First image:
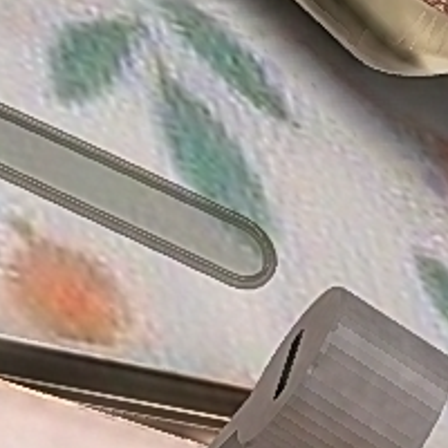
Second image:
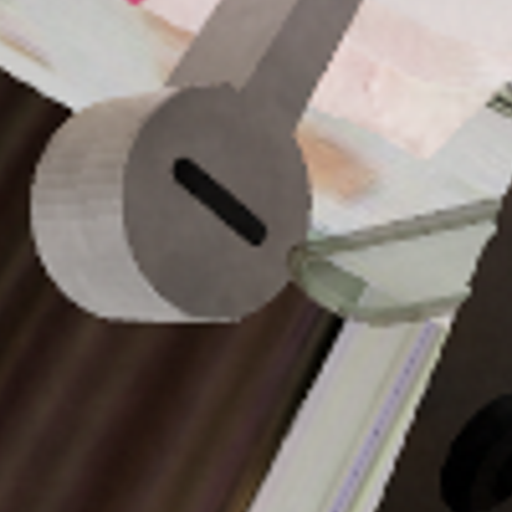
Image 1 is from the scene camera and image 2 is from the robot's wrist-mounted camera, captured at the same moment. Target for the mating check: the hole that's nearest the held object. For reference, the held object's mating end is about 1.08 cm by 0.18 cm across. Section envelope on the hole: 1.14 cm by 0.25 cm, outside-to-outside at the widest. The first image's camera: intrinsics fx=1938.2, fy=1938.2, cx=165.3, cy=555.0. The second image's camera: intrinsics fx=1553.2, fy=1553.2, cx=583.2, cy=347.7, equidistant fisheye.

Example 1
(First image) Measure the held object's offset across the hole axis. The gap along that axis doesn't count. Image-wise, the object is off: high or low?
High
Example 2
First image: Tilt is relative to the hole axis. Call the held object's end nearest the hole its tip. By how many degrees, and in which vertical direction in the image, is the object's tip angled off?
8° up
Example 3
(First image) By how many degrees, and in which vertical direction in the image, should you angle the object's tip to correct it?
8° down
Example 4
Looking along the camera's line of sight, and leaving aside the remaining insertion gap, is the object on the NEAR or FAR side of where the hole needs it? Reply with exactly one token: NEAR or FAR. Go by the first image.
FAR
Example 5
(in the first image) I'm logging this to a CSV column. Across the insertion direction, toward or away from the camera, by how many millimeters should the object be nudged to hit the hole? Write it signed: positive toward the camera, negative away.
4.2
